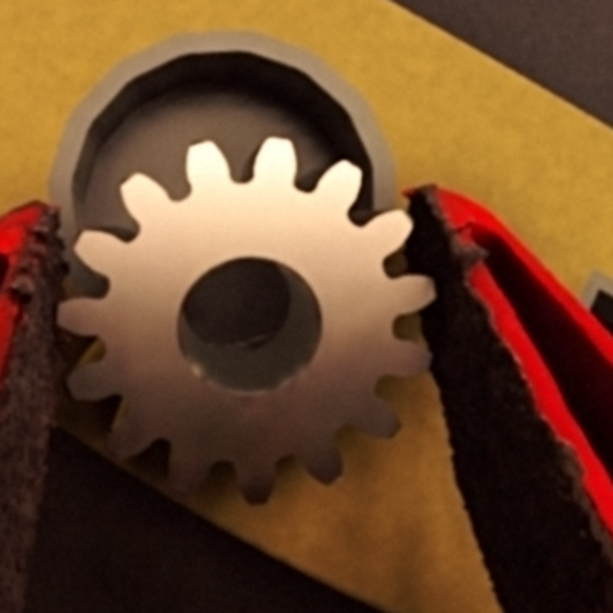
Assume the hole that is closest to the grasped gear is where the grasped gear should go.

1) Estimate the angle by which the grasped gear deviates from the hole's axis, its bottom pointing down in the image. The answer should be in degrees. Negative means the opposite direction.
-9
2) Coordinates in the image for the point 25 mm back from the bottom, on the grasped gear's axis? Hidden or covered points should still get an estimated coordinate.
(249, 326)
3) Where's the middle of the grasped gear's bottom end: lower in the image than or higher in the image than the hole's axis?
Lower
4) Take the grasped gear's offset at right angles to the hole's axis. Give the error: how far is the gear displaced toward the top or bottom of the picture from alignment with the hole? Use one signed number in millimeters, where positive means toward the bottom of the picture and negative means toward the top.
+16.2 mm
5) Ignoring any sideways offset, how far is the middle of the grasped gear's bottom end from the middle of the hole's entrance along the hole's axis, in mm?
Unclear from nearly end-on: about 0 to 10 mm. A side view would help.
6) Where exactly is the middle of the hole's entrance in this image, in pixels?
(224, 192)
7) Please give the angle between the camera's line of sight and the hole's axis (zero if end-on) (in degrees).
11°
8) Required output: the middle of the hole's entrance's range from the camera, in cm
11.8 cm
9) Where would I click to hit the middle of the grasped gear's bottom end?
(236, 300)
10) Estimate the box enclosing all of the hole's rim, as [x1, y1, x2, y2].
[73, 50, 373, 342]
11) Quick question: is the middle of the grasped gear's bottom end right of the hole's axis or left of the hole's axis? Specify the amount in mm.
Right, 1.3 mm
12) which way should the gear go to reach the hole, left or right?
left
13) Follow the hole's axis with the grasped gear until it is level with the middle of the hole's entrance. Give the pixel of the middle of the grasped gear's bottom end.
(235, 301)
